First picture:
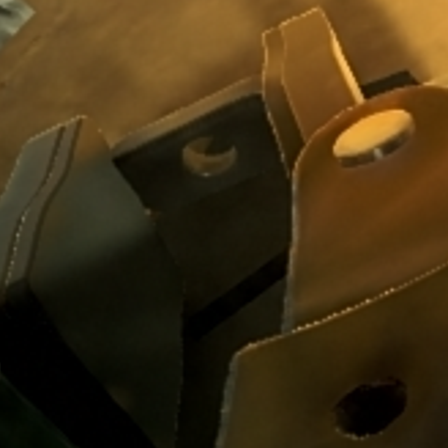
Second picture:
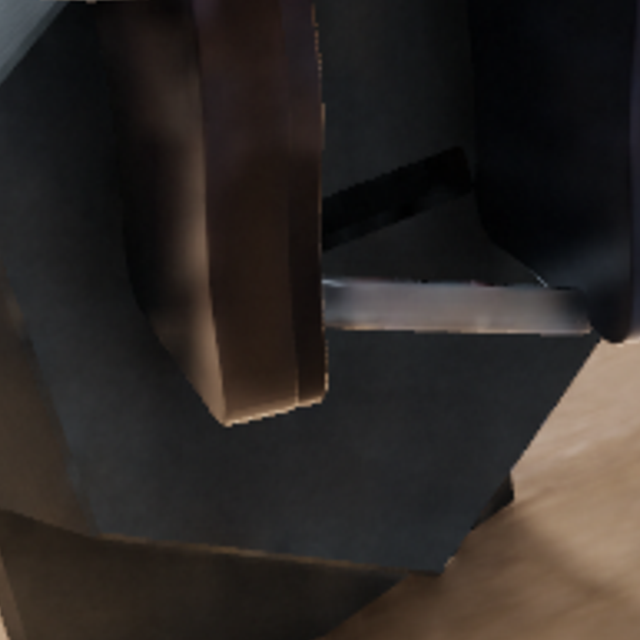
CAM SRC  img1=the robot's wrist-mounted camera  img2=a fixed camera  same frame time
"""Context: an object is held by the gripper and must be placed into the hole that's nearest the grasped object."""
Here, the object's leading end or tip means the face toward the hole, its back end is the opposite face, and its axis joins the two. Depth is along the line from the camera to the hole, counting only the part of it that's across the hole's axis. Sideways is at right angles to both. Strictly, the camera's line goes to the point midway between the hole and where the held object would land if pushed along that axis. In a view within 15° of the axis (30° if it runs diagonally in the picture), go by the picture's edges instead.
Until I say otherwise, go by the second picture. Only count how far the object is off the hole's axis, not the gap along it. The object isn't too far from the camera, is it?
No, it isn't.
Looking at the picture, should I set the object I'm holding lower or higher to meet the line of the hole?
higher
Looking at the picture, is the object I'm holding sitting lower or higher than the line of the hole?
lower
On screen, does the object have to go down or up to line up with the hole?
Up
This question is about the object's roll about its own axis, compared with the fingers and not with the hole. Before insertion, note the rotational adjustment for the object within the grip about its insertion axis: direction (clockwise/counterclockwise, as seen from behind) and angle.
Counterclockwise, 13°
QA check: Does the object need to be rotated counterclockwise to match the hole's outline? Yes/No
Yes
